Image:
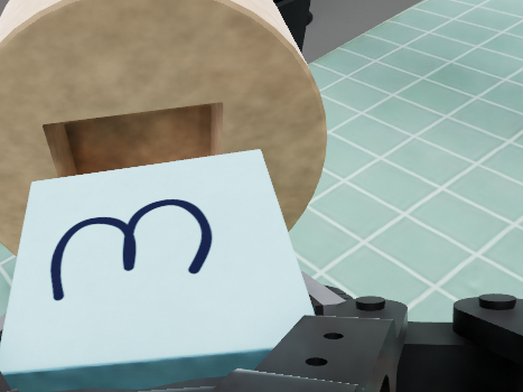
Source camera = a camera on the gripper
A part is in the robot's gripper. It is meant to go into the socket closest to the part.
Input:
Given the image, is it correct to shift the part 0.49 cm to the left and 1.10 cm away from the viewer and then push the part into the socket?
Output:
Yes. It's already straight, so go ahead.
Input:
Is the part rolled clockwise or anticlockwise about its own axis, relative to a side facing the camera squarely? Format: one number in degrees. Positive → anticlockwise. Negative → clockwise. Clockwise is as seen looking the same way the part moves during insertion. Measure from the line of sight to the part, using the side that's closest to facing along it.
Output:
4
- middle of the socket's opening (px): (141, 187)
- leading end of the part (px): (155, 246)
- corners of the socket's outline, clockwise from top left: (41, 124), (223, 101), (219, 237), (80, 250)
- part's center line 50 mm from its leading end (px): (164, 371)
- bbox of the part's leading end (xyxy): [30, 147, 261, 313]
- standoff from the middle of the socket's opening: 4.71 cm
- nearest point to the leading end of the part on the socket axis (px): (143, 267)
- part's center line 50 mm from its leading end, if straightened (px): (162, 371)
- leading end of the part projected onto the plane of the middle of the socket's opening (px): (151, 166)
